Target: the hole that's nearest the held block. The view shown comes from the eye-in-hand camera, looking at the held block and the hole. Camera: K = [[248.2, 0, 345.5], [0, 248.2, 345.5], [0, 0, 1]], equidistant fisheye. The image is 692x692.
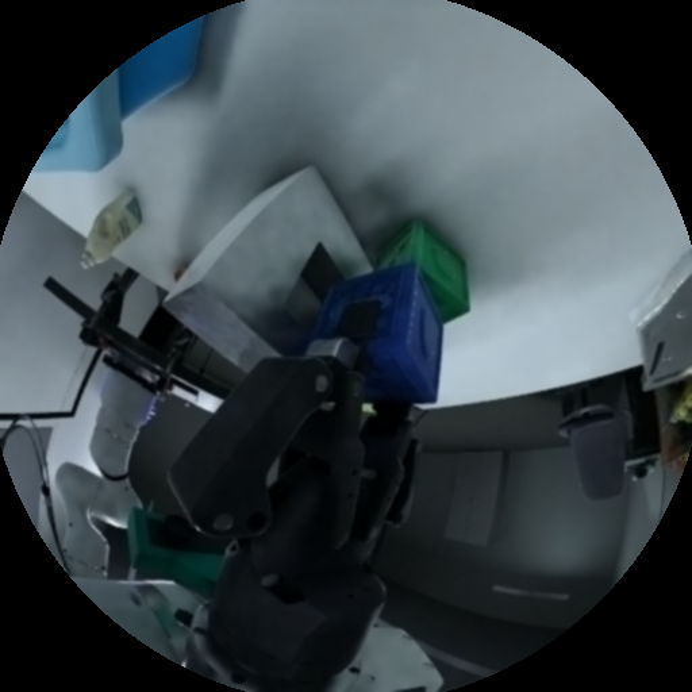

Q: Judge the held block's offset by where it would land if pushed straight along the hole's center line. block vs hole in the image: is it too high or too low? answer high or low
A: low
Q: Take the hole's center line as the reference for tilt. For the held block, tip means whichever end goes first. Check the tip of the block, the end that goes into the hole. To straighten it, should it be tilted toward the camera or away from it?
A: Toward the camera
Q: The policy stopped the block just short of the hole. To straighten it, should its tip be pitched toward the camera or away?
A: Its tip should be pitched toward the camera.
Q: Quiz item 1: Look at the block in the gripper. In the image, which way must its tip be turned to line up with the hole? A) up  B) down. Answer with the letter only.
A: A
